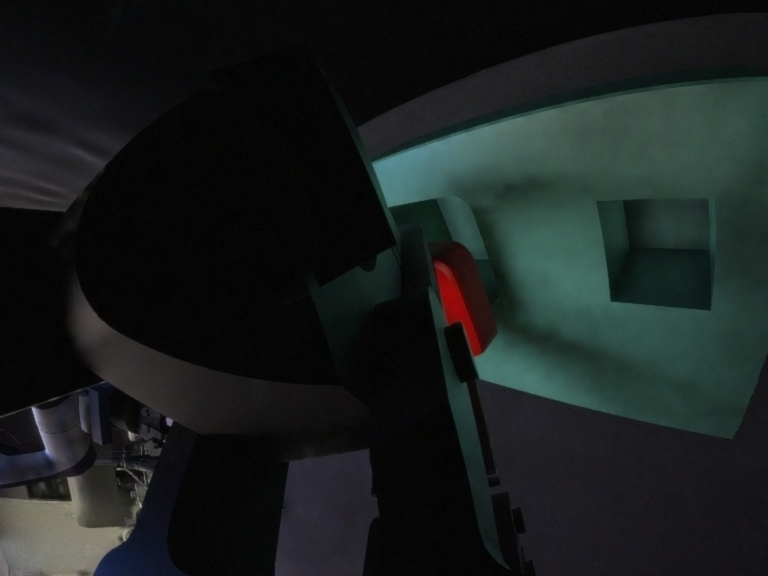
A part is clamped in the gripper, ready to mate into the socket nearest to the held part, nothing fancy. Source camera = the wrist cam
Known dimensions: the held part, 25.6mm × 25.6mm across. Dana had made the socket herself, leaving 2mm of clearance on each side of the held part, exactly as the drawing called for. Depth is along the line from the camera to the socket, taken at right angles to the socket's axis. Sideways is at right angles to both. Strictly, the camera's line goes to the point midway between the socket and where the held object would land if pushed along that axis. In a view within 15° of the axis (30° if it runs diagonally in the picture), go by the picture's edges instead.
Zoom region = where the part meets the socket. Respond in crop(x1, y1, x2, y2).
crop(320, 130, 630, 440)
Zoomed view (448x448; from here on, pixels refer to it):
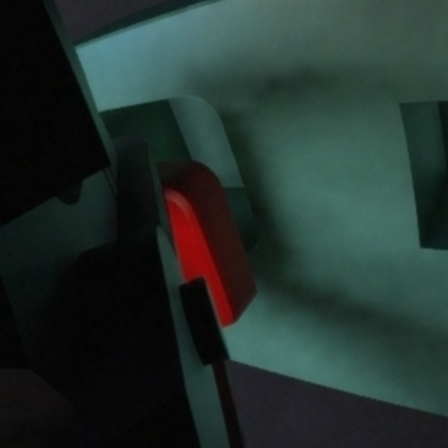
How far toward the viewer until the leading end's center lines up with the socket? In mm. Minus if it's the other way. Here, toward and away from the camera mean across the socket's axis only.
-3
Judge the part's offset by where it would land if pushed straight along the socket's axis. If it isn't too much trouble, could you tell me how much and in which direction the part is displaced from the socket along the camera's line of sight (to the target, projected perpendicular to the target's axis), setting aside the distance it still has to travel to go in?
3 mm toward the camera
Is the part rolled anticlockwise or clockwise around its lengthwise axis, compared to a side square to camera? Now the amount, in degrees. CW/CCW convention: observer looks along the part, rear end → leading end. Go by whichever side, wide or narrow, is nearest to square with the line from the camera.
34.1 deg clockwise
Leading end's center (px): (177,230)
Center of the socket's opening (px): (172,179)
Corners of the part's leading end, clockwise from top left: (95,164), (215,155), (264,301), (150,281)
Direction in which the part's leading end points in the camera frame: [0.66, -0.56, 0.49]
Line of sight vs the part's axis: 53.3 deg
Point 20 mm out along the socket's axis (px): (96,246)
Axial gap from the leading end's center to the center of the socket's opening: 9 mm
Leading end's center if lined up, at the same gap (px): (142,206)
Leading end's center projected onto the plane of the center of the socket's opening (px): (206,201)
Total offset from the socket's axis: 7 mm
